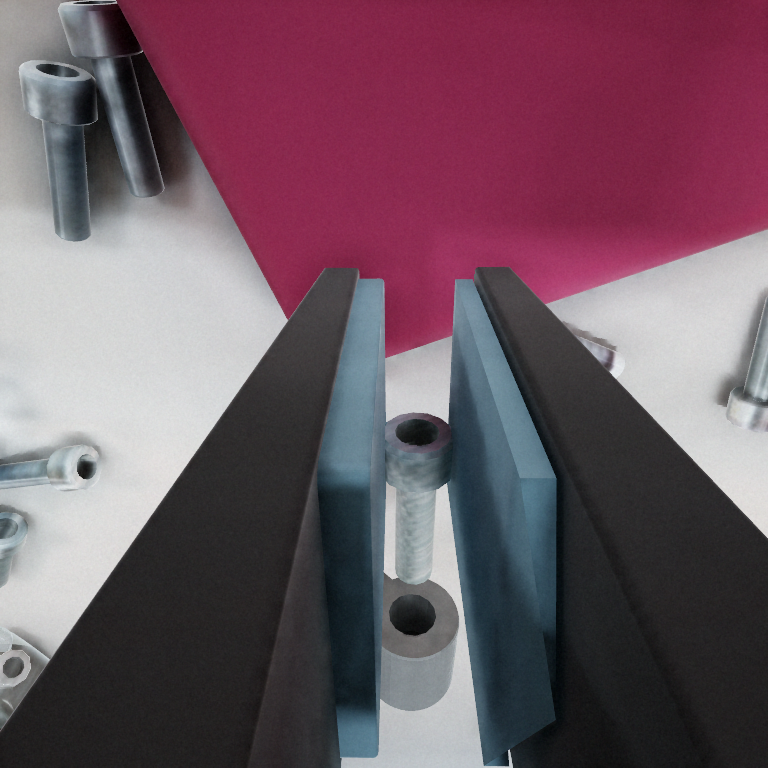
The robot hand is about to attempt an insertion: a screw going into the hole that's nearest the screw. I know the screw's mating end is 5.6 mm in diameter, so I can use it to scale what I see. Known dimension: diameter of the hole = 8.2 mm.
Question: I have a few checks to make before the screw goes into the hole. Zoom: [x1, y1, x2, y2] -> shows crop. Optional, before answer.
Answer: [250, 358, 660, 768]
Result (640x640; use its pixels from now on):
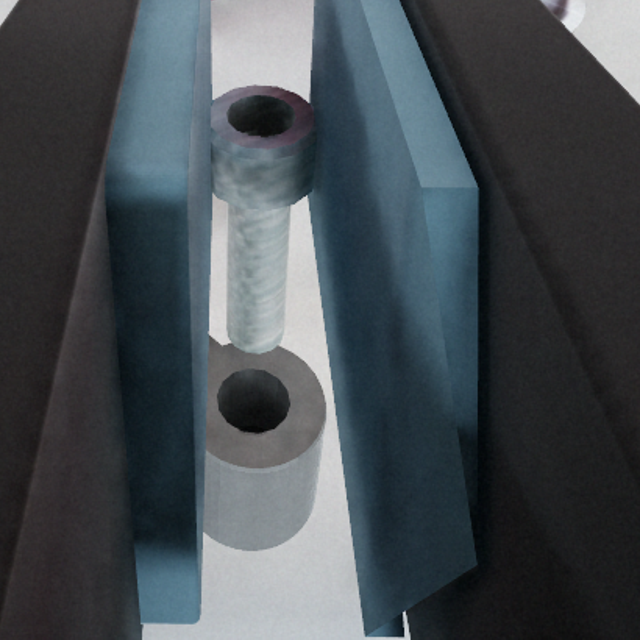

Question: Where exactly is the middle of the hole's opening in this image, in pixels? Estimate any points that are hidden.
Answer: [253, 399]

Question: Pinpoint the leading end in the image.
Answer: [255, 332]

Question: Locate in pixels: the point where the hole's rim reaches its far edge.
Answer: [255, 368]

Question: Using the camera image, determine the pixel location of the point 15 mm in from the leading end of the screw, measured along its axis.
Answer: [258, 217]

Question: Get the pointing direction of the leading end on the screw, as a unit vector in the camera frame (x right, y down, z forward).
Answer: [0.01, 0.85, 0.53]

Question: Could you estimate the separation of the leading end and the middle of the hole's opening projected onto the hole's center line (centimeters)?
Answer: 1.7

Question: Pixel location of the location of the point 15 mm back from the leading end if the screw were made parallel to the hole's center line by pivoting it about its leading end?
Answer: [261, 217]

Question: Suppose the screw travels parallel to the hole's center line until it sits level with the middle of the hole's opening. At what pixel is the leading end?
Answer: [248, 440]

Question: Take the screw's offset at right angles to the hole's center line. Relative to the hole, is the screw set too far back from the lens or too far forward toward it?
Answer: Too far forward toward the lens, 5 mm.

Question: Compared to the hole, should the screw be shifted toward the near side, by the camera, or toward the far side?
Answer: Toward the far side, 5 mm.

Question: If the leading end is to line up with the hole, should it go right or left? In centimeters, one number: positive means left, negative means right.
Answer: 0.0

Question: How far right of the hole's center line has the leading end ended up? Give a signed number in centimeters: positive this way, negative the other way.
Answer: 0.0

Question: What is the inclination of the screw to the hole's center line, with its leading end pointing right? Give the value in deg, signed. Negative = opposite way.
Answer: 1.2
